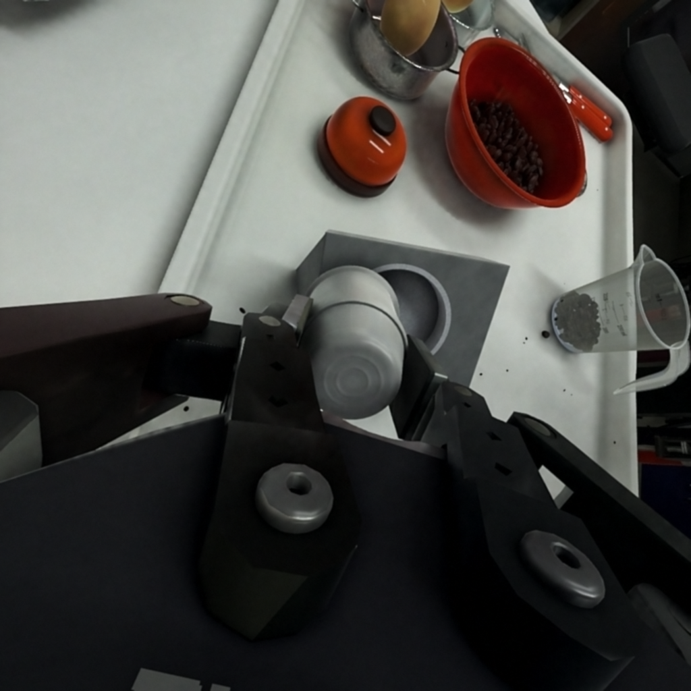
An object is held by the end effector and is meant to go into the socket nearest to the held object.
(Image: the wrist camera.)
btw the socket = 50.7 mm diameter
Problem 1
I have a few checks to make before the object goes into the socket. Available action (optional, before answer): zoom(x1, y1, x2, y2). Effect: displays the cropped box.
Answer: zoom(170, 140, 450, 420)
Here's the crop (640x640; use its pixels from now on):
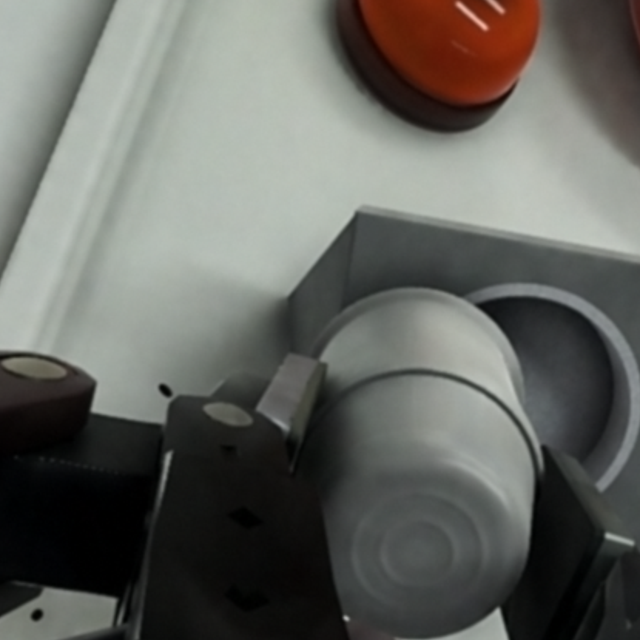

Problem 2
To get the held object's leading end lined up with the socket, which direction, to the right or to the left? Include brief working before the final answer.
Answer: Leading end at (411, 398), socket at (513, 413)
Gap along the axis ≈ 4.9 mm
Pushed straight in, it lands at (411, 392)
Its miss has a component of 92.9 px to the left
Scale that way ≈ 4.64 px/mm
Offset = 92.9 / 4.64 = 20.0 mm
Answer: Right

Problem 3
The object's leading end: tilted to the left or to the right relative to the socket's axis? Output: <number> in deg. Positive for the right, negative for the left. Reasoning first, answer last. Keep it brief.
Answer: Leading end at (411, 398)
50 mm back along its center line: (414, 489)
If it were straight, that would be at (416, 487)
The difference has a component of 2.7 px to the left
At about 6.66 px/mm, that's 2.7 / 6.66 = 0.4 mm
Its rear end leans asin(0.4 / 50) = 0° that way
Answer: 0

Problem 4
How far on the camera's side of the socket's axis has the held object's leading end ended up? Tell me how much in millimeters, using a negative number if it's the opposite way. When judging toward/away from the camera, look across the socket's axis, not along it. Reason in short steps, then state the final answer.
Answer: Leading end at (411, 398), socket at (513, 413)
Gap along the axis ≈ 4.9 mm
Pushed straight in, it lands at (411, 392)
Its miss has a component of 48.9 px nearer to the camera
Scale that way ≈ 4.44 px/mm
Offset = 48.9 / 4.44 = 11.0 mm
Answer: 11.0
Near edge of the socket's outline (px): (484, 300)
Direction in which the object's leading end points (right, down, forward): [0.00, -0.36, 0.93]
